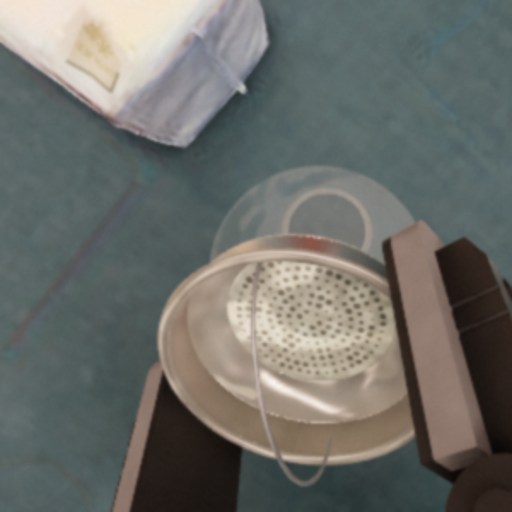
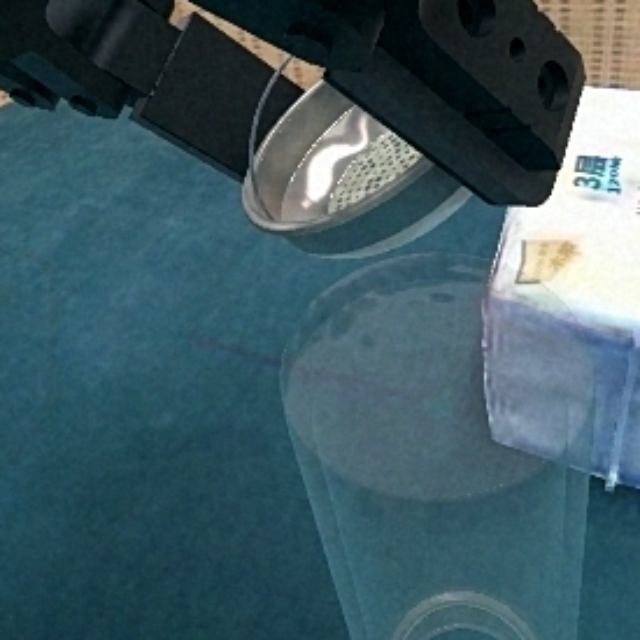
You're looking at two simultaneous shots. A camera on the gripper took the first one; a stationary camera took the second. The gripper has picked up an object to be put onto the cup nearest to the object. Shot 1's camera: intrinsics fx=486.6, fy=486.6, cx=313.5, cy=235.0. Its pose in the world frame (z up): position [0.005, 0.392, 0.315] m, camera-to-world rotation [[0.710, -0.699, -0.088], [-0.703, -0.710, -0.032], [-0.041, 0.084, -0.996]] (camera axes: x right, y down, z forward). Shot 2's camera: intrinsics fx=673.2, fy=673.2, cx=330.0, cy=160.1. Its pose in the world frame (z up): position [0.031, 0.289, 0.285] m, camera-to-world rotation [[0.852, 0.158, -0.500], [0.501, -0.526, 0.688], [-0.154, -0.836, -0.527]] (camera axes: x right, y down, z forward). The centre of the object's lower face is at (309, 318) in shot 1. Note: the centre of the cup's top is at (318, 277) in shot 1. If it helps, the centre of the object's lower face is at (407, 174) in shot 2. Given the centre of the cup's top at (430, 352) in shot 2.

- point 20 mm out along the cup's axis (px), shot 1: (315, 290)
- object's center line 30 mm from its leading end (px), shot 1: (279, 448)
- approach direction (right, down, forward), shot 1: [0.04, -0.08, 1.00]
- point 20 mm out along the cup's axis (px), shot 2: (422, 284)
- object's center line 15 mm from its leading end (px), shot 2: (360, 114)
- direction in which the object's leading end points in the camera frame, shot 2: [0.58, 0.69, 0.44]
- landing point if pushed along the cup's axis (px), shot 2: (427, 352)
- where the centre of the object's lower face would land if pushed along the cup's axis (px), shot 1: (317, 278)

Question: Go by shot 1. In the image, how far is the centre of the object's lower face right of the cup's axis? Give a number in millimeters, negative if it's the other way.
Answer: -0.2

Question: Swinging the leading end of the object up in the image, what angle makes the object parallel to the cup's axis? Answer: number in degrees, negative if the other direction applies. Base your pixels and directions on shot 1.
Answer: -25.7

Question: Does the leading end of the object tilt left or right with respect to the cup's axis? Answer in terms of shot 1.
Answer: right
